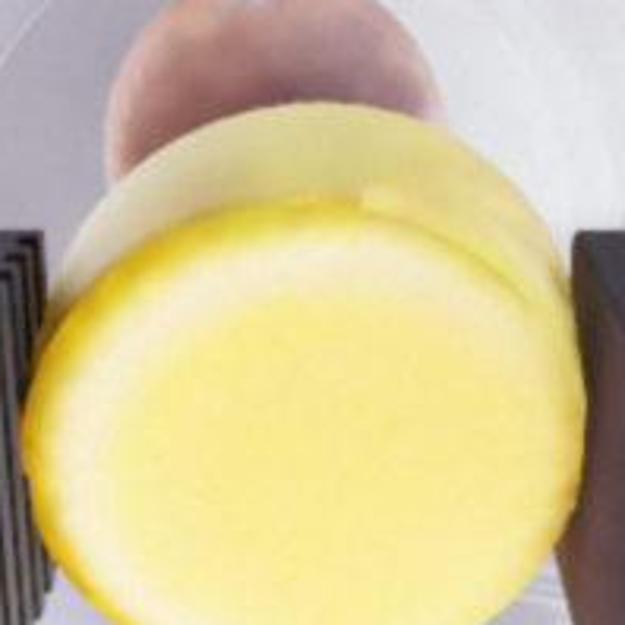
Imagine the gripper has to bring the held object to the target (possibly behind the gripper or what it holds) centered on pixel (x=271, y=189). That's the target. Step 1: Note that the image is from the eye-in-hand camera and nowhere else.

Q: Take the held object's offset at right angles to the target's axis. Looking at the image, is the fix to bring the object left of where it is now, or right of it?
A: The fix is to bring it left.
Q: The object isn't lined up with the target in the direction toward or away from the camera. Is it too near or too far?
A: Too far
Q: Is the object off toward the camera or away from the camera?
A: away from the camera
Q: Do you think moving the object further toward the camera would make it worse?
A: No
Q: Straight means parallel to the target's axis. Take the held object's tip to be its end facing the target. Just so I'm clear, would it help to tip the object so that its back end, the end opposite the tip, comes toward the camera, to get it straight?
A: Yes
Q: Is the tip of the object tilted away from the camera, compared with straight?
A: No
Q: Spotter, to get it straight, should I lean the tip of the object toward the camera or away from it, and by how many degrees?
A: Away from the camera, 7°
